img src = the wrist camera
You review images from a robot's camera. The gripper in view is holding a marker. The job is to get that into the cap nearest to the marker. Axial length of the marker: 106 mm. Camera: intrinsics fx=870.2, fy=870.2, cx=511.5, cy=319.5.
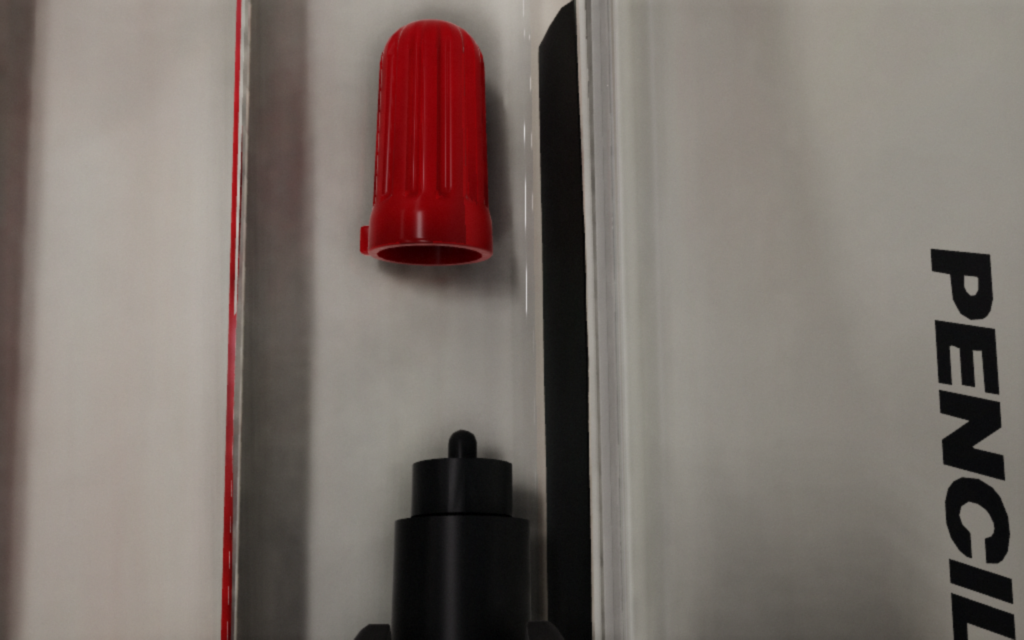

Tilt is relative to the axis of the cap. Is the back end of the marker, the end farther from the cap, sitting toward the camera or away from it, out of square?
Toward the camera
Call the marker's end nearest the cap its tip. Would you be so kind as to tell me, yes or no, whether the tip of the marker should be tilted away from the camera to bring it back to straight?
No
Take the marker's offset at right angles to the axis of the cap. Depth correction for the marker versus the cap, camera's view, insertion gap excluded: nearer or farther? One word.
farther
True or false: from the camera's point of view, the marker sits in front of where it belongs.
True
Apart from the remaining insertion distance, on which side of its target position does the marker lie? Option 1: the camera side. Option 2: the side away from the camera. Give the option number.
1
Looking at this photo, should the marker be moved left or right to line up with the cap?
It should be moved left.
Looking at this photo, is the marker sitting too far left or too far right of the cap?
It's sitting too far right.
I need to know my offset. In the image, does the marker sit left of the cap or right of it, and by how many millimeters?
Right of it, 5 mm
